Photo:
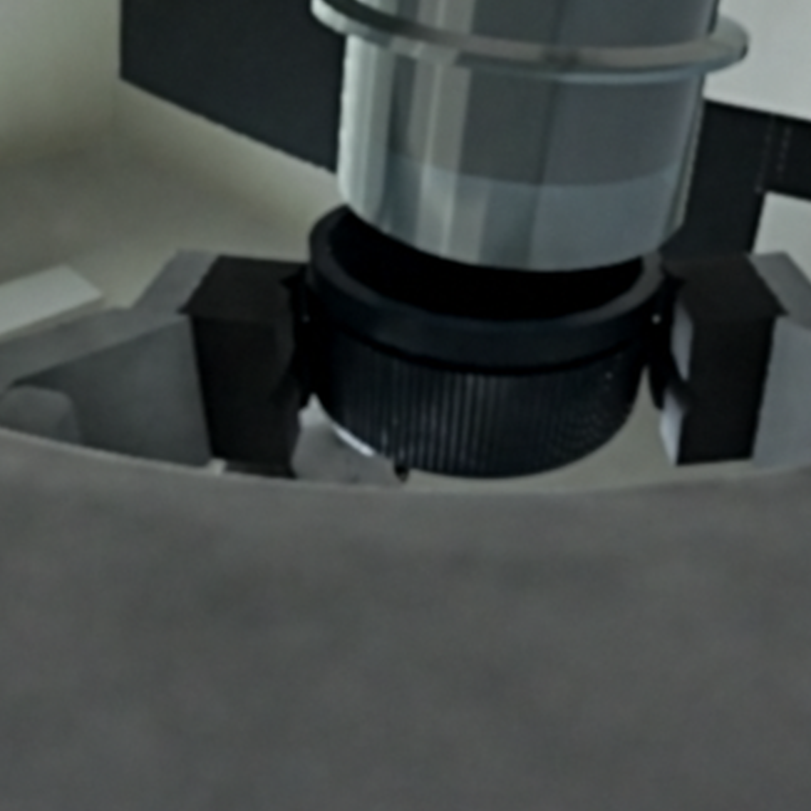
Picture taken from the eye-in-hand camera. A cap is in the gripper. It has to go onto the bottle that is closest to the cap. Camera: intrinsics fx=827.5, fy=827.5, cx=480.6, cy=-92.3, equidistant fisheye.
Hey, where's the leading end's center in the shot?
[486, 245]
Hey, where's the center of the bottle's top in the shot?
[511, 185]
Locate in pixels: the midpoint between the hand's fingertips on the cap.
[482, 314]
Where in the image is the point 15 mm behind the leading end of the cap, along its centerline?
[475, 358]
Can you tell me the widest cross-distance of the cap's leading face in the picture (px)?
357 px
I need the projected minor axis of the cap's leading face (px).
144 px
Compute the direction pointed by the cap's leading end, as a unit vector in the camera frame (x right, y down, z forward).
[0.08, -1.00, -0.01]
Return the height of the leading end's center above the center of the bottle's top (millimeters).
11.7 mm
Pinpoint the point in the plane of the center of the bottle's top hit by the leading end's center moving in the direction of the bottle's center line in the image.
[498, 148]
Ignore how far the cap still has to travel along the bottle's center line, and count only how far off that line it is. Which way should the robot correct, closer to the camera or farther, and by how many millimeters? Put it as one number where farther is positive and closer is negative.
-9.5 mm
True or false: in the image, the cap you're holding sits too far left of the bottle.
True
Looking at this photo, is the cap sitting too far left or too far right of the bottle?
It's sitting too far left.
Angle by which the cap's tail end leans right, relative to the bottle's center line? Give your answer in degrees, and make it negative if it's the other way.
2
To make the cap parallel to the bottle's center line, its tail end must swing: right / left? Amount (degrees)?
left, 2°
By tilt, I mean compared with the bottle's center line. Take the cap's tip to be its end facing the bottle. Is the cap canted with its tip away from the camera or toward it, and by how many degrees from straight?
Tip away from the camera, 4°
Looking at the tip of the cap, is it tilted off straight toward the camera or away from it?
Away
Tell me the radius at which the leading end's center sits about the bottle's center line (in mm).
9.7 mm
